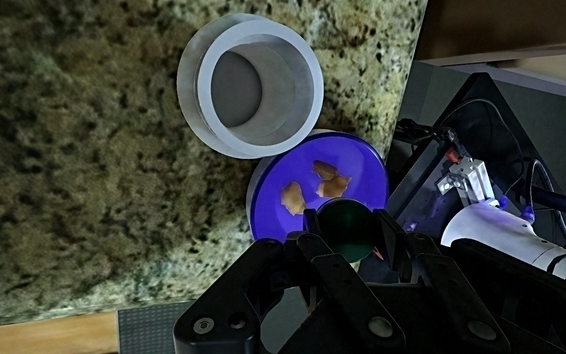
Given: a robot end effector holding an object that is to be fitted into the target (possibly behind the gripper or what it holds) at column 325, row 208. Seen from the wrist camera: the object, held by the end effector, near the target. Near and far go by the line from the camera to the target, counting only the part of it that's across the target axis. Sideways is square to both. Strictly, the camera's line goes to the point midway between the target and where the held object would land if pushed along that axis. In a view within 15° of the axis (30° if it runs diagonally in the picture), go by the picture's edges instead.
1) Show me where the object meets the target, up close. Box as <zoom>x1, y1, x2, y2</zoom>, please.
<zoom>200, 90, 430, 320</zoom>
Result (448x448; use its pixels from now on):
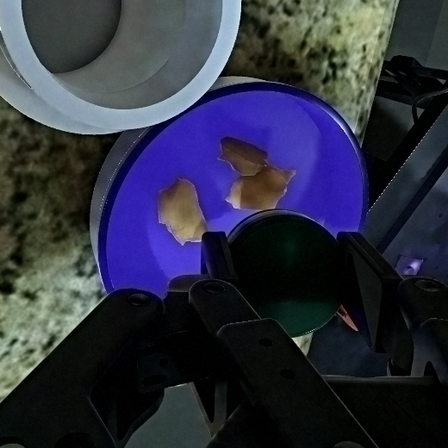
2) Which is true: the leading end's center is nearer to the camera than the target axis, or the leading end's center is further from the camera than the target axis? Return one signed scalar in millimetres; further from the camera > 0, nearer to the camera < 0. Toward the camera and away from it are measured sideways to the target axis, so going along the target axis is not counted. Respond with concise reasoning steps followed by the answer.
Leading end at [276, 266], target at [245, 231]
Gap along the axis ≈ 26.6 mm
Pushed straight in, it lands at [240, 232]
Its miss has a component of 2.1 px nearer to the camera
Scale that way ≈ 2.09 px/mm
Offset = 2.1 / 2.09 = 1.0 mm
Answer: -1.0
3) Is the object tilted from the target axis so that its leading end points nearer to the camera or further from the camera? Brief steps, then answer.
Leading end at [276, 266]
10 mm back along its center line: [283, 274]
If it were straight, that would be at [292, 281]
The difference has a component of 9.6 px nearer to the camera
At about 2.35 px/mm, that's 9.6 / 2.35 = 4.1 mm
Its back end leans asin(4.1 / 10) = 24° that way, so its leading end points further from the camera
Answer: further
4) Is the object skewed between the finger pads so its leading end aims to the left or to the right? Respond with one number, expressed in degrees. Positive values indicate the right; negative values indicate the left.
0
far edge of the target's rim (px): [319, 300]
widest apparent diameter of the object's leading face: 118 px
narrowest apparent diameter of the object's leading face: 114 px
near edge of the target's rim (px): [149, 142]
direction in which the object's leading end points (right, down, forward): [0.02, -0.07, 1.00]
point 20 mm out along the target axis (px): [271, 255]
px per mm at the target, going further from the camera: 2.1
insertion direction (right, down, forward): [-0.31, -0.31, 0.90]
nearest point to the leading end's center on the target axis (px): [281, 264]
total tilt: 24°
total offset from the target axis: 1.9 mm
